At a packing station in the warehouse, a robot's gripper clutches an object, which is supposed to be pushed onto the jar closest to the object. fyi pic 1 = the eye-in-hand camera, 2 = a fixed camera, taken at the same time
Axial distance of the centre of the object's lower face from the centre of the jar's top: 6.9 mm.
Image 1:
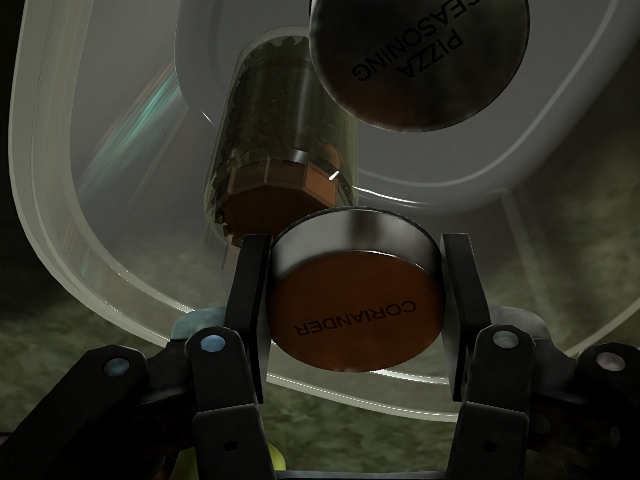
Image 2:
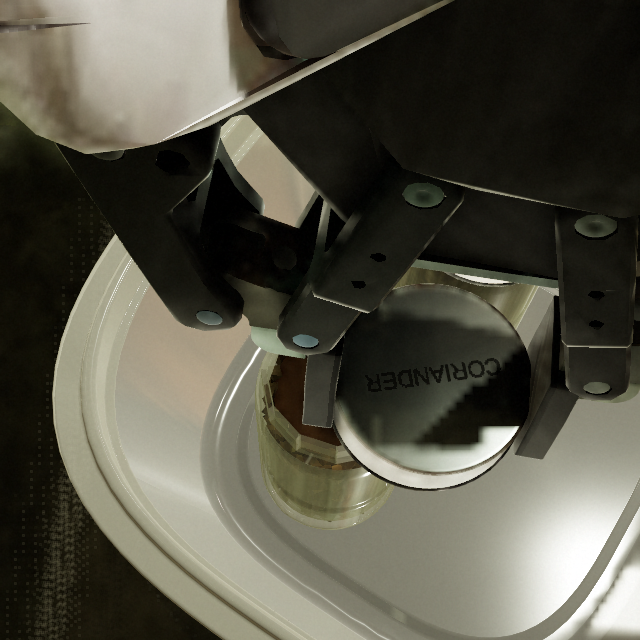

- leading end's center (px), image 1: (353, 273)
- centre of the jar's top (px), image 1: (276, 240)
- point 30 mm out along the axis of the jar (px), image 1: (265, 330)
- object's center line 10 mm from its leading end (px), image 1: (353, 303)
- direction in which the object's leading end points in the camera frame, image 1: [0.02, -0.67, 0.74]
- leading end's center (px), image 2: (424, 394)
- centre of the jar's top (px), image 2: (341, 373)
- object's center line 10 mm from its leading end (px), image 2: (430, 381)
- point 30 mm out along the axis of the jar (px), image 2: (347, 325)
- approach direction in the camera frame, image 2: [-0.03, 0.38, 0.93]
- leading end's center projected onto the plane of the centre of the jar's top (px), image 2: (420, 404)
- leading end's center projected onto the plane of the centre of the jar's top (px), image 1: (353, 254)
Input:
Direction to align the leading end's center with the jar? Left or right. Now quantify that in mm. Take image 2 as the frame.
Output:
left, 19.7 mm
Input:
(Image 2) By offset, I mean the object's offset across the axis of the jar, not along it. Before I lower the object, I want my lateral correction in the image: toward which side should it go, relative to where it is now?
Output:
The left.
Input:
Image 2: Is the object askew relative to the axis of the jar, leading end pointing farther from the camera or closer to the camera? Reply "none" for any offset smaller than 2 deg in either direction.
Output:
none
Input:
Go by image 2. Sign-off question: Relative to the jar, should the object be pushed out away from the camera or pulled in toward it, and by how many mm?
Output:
Out away from the camera, 2.7 mm
